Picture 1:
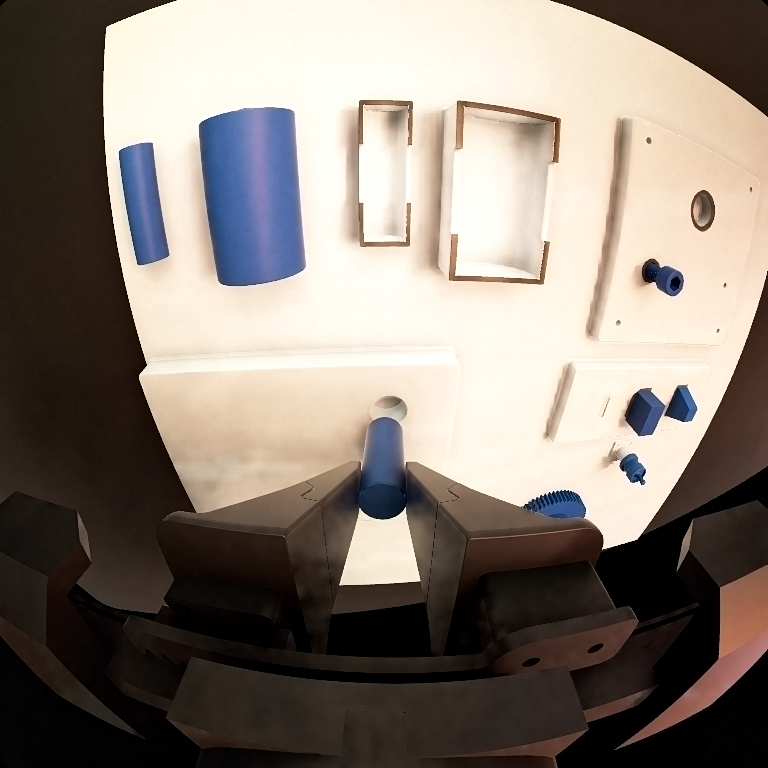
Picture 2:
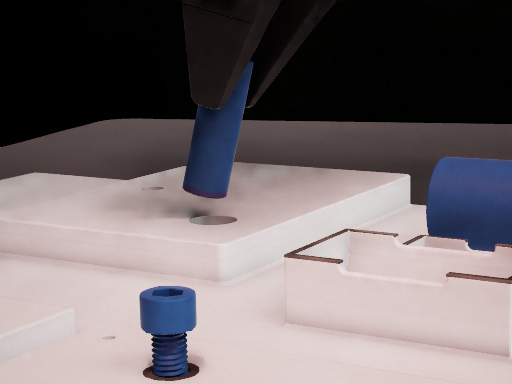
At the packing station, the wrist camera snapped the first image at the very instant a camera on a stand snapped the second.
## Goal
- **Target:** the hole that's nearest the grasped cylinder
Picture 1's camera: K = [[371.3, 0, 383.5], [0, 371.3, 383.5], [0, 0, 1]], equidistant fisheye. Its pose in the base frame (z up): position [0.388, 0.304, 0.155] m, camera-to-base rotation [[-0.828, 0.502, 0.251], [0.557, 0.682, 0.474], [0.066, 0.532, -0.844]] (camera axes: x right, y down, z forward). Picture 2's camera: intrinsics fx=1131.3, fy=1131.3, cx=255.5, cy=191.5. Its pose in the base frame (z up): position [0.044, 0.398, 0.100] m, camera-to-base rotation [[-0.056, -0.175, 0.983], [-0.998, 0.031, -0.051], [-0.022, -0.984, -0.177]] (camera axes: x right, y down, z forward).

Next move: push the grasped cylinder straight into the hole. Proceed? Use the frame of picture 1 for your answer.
No. Tilt the grasped cylinder's rear end 4 degrees to the right and 12 degrees away from the viewer, pivoting on its leading end. Shift the grasped cylinder 2.9 mm to the right and 4.8 mm toward the viewer. Then slide it straight in.
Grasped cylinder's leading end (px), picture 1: (384, 432)
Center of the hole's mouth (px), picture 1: (388, 411)
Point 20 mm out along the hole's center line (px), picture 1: (392, 440)
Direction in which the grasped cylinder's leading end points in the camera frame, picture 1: [0.02, -0.35, 0.94]
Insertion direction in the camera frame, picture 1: [-0.07, -0.53, 0.84]
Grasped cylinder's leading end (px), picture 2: (204, 192)
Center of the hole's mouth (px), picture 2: (213, 219)
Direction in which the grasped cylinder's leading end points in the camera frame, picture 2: [-0.20, 0.96, 0.21]
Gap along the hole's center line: 9.1 mm
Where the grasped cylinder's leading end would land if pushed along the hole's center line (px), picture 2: (205, 217)
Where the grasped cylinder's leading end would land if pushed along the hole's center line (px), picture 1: (383, 420)
